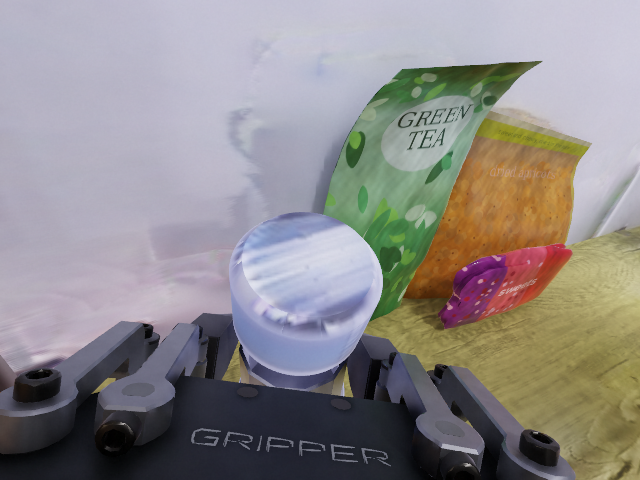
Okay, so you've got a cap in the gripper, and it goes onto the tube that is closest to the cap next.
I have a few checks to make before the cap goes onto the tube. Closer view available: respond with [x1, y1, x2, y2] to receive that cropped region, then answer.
[160, 170, 460, 470]
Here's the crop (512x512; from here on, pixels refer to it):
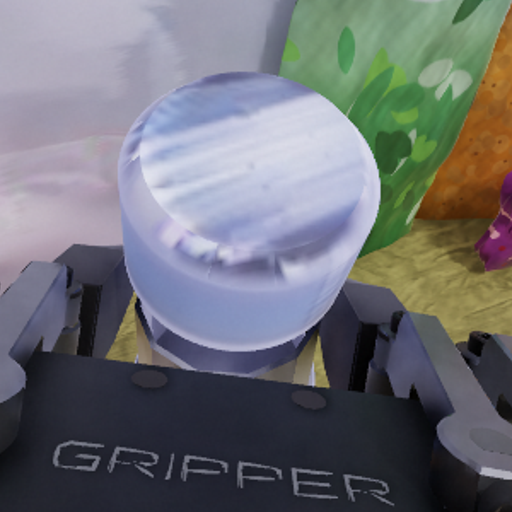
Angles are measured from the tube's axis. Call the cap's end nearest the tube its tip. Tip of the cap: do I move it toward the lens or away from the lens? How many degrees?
Toward the lens, 13°
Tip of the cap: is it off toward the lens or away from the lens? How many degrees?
Away from the lens, 13°
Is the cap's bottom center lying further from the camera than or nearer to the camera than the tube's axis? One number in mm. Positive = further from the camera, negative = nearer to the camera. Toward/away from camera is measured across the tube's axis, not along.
2
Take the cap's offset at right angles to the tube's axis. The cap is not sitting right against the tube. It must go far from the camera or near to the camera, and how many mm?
Near to the camera, by 2 mm.
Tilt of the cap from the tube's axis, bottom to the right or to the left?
left
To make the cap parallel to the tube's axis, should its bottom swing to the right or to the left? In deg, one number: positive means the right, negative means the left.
4
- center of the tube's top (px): [230, 293]
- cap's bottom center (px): [237, 243]
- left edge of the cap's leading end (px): [127, 233]
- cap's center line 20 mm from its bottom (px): [246, 195]
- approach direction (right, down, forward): [-0.09, 0.82, 0.57]
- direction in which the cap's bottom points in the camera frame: [-0.15, 0.66, 0.73]
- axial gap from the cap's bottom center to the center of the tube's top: 15 mm
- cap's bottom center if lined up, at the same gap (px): [233, 250]
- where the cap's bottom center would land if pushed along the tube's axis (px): [233, 286]
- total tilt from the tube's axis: 14°
